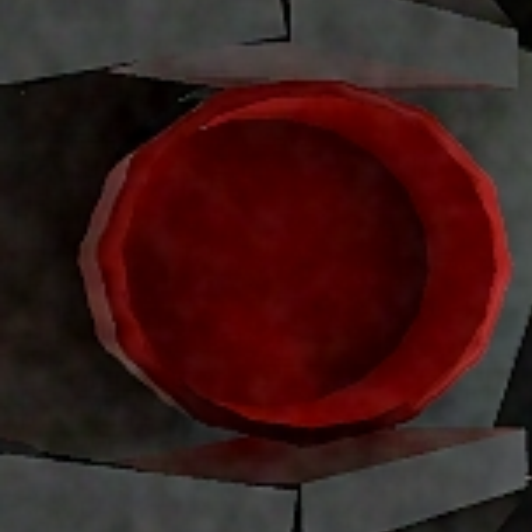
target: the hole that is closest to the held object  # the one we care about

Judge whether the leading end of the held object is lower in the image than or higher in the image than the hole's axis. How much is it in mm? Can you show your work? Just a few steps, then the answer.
Leading end at (273, 264), hole at (286, 240)
Gap along the axis ≈ 2.7 mm
Pushed straight in, it lands at (268, 263)
Its miss has a component of 23.8 px down in the image
Scale that way ≈ 8.84 px/mm
Offset = 23.8 / 8.84 = 2.7 mm
So: 2.7 mm lower
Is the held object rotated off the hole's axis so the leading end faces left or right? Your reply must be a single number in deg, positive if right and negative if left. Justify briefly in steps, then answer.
Leading end at (273, 264)
20 mm back along its center line: (307, 262)
If it were straight, that would be at (308, 264)
The difference has a component of 0.5 px left
At about 11.08 px/mm, that's 0.5 / 11.08 = 0.0 mm
Its back end leans asin(0.0 / 20) = 0° that way
So: 0
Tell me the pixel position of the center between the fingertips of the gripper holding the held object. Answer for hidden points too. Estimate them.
(402, 260)
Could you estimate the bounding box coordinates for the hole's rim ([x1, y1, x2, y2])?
[88, 76, 459, 404]
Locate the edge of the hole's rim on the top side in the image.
(286, 76)
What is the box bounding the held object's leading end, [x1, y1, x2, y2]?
[78, 104, 443, 426]
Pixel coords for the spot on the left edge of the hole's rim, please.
(88, 238)
